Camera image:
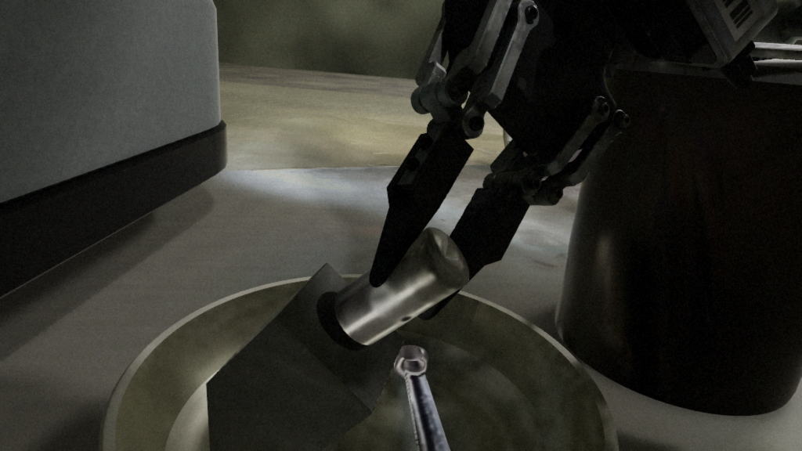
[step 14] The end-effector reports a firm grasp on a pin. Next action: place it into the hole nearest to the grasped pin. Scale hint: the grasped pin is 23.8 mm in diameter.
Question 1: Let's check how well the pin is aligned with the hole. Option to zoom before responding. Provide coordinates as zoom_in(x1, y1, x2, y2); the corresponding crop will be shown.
zoom_in(290, 220, 490, 420)
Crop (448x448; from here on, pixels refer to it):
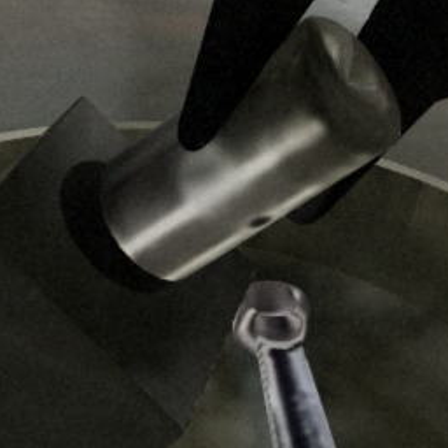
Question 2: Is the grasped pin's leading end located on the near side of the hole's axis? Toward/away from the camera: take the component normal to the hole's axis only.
No
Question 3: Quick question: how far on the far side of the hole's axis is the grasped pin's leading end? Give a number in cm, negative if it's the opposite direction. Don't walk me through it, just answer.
0.26
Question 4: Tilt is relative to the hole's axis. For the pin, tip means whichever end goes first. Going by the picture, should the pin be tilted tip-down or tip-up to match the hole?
tip-down
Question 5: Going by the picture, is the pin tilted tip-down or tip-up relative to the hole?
tip-up
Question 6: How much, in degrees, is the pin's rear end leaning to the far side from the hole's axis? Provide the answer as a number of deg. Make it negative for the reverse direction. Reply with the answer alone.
1
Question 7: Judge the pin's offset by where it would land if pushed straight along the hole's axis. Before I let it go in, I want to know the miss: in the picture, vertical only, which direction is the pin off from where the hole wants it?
Down
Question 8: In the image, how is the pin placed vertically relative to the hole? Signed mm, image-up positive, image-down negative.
-2.0 mm
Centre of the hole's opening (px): (122, 224)
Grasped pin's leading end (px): (147, 218)
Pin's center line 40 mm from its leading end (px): (323, 99)
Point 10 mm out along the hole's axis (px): (159, 192)
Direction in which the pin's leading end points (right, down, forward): [-0.73, 0.54, 0.41]
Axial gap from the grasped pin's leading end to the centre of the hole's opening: 0.29 cm
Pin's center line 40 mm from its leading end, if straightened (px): (307, 80)
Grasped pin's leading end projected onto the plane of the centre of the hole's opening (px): (136, 227)
